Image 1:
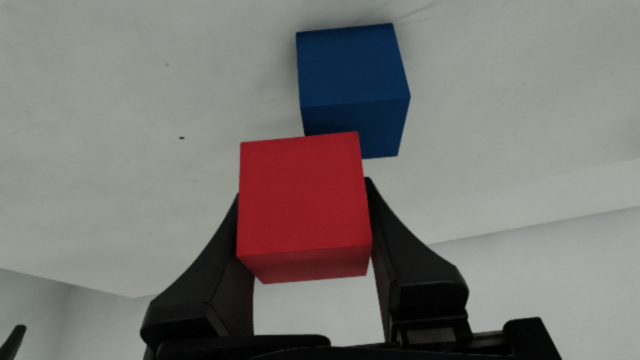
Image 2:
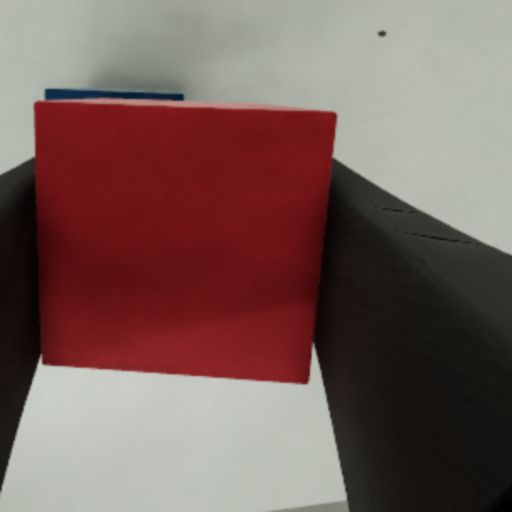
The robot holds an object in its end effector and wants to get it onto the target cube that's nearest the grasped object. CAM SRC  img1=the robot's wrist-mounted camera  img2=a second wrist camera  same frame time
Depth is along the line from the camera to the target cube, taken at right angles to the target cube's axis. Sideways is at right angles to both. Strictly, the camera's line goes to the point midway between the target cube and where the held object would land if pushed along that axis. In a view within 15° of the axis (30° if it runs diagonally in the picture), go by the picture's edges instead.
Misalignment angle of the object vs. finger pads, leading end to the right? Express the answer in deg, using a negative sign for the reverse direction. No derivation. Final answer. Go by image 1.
1
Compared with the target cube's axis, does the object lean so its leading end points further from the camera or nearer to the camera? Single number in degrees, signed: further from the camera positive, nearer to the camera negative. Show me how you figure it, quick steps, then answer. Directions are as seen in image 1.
If it were straight, the object would be seen about 58° from end-on
It's seen about 60° from end-on
Its back end leans 60 - 58 = 2° further from the camera, so its leading end points nearer to the camera
Answer: -2
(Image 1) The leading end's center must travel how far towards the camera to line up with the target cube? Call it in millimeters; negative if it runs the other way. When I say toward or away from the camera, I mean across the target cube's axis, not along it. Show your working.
Image 1: leading end at (304, 164), target cube at (354, 135)
Image 2: leading end at (182, 180), target cube at (112, 160)
Let g be the gap along the axis, d the offset away from image 1's camera, and s the offset to the right in image 1
s ≈ -25.9 mm
In image 1 it looks 10.3 mm out along the axis: 0.81 g + 0.58 d + 0.05 s = 10.3
In image 2 it looks -11.1 mm out along the axis: 0.31 g - 0.67 d + 0.68 s = -11.1
Solving: g = 16.0 mm, d = -2.3 mm
Answer: -2.3
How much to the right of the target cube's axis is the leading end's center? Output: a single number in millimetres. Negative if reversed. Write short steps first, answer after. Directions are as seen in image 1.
Leading end at (304, 164), target cube at (354, 135)
Gap along the axis ≈ 15.8 mm
Pushed straight on, it lands at (302, 137)
Its miss has a component of 51.6 px to the left
Scale that way ≈ 1.99 px/mm
Offset = 51.6 / 1.99 = 25.9 mm
Answer: -25.9
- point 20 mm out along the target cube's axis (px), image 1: (359, 169)
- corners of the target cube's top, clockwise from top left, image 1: (299, 107), (412, 96), (398, 157), (308, 165)
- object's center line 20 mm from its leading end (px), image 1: (306, 202)
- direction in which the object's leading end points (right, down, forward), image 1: [-0.07, -0.89, 0.46]
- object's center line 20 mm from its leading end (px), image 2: (180, 198)
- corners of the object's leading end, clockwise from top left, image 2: (104, 98), (268, 103), (256, 258), (103, 249)
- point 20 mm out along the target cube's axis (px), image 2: (98, 174)
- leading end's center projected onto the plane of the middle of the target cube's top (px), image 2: (183, 168)
